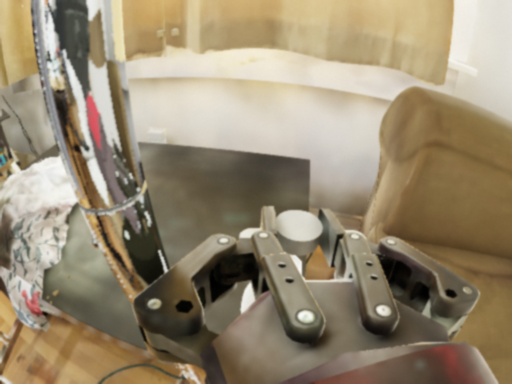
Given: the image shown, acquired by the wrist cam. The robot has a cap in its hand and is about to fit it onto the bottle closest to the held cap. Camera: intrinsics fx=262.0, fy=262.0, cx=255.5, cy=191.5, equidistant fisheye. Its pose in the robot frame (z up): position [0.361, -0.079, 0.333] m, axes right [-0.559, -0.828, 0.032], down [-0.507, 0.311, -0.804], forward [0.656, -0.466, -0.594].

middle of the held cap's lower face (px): (296, 238)
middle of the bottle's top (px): (284, 264)
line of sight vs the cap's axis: 47.8°
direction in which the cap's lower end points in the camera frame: [-0.04, 0.84, 0.55]
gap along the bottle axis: 20.3 mm
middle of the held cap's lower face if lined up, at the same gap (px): (288, 244)
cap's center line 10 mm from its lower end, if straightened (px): (298, 227)
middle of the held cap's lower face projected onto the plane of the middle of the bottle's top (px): (292, 258)
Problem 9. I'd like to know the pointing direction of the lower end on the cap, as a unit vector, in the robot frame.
[-0.04, 0.04, -1.00]
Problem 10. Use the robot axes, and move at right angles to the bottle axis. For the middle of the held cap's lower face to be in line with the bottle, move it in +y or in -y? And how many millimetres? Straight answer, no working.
+y, 7.4 mm
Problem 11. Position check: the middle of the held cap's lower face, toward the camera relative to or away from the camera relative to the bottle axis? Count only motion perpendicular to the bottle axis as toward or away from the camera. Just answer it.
away
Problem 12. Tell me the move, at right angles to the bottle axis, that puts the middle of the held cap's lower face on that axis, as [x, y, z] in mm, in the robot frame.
[-1.3, 7.4, 0.0]
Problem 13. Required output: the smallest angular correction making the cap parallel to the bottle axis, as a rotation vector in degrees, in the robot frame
[-2, -2, 0]
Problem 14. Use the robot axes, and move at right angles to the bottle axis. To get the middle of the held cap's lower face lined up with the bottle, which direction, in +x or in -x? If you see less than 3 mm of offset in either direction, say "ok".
ok
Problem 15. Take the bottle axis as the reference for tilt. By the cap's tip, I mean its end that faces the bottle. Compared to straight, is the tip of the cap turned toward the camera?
Yes
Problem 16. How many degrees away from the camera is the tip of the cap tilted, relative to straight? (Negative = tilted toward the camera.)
-3.5°
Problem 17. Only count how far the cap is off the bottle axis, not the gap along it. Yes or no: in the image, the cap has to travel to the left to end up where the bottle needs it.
Yes
